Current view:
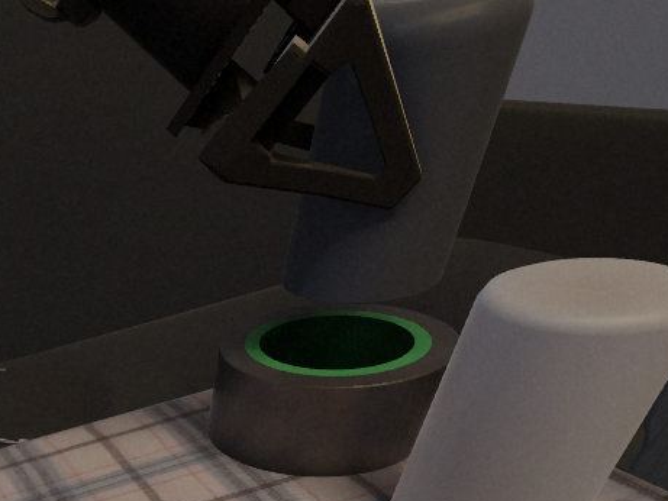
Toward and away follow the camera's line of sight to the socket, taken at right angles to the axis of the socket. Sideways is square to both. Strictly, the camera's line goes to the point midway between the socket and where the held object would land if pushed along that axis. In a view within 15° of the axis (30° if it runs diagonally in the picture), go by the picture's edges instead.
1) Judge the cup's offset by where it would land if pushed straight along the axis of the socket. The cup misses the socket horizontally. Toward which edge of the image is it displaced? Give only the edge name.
right
